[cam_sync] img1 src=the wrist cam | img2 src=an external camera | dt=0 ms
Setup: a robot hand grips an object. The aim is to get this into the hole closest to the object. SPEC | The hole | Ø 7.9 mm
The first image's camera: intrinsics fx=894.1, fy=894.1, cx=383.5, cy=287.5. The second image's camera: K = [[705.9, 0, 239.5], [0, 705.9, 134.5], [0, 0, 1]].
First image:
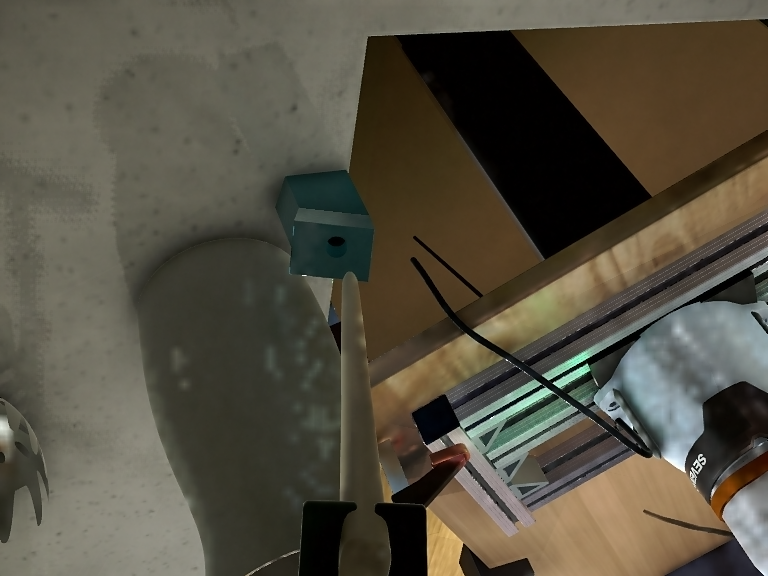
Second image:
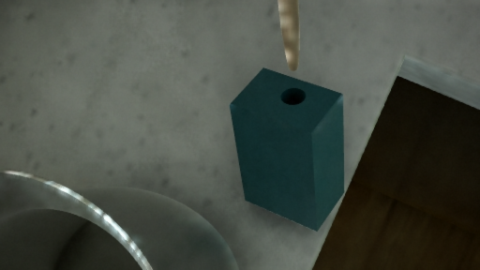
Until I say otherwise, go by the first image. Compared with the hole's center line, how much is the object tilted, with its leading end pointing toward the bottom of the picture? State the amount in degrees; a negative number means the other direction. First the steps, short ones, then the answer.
Leading end at (349, 274)
50 mm back along its center line: (351, 302)
If it were straight, that would be at (352, 304)
The difference has a component of 1.1 px toward the top of the picture
At about 3.29 px/mm, that's 1.1 / 3.29 = 0.3 mm
Its back end leans asin(0.3 / 50) = 0° that way
Final answer: 0

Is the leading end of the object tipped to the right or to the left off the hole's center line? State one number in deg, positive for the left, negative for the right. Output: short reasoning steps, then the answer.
Leading end at (349, 274)
50 mm back along its center line: (351, 302)
If it were straight, that would be at (352, 304)
The difference has a component of 1.5 px to the left
At about 3.36 px/mm, that's 1.5 / 3.36 = 0.4 mm
Its back end leans asin(0.4 / 50) = 0° that way
Final answer: 0

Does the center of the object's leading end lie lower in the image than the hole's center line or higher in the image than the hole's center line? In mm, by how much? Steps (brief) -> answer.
Leading end at (349, 274), hole at (336, 247)
Gap along the axis ≈ 17.8 mm
Pushed straight in, it lands at (348, 266)
Its miss has a component of 19.5 px toward the bottom of the picture
Scale that way ≈ 2.67 px/mm
Offset = 19.5 / 2.67 = 7.3 mm
Final answer: 7.3 mm lower
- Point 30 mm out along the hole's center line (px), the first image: (336, 259)
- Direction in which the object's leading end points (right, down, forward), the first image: [-0.05, -0.18, 0.98]
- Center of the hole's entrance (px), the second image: (293, 96)
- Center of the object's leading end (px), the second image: (293, 69)
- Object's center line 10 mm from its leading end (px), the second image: (291, 41)
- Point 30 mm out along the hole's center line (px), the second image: (287, 18)
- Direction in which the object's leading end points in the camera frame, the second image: [0.12, 0.72, 0.69]
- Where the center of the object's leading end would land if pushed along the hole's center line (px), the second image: (297, 114)

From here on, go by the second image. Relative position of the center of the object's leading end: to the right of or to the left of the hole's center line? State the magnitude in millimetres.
0.8 mm right
